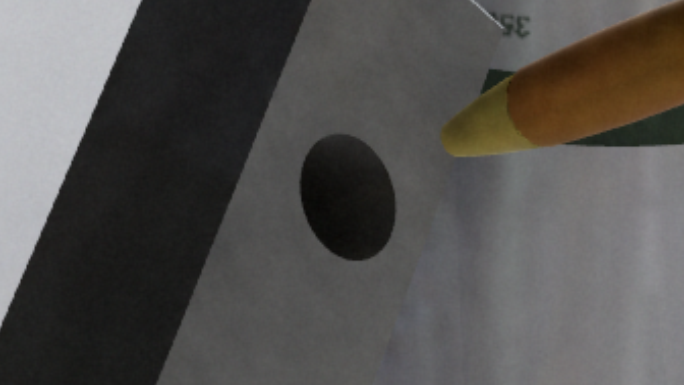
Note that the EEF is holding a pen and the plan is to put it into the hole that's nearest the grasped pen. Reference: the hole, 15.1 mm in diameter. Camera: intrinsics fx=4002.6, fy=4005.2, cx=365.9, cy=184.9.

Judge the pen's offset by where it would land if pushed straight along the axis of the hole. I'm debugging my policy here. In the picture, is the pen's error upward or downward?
Upward
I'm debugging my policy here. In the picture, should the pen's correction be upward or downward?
Downward
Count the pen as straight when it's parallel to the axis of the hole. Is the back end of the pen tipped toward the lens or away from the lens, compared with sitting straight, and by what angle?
Toward the lens, 6.2°
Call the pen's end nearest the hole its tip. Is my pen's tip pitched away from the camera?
Yes.
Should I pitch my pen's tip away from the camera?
No.
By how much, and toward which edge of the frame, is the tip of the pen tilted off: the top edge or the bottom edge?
2.9° toward the bottom edge
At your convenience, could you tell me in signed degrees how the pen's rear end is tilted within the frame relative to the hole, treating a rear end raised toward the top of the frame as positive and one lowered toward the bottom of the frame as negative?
+2.9°
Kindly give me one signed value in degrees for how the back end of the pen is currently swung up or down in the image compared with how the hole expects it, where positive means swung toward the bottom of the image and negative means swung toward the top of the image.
-2.9°
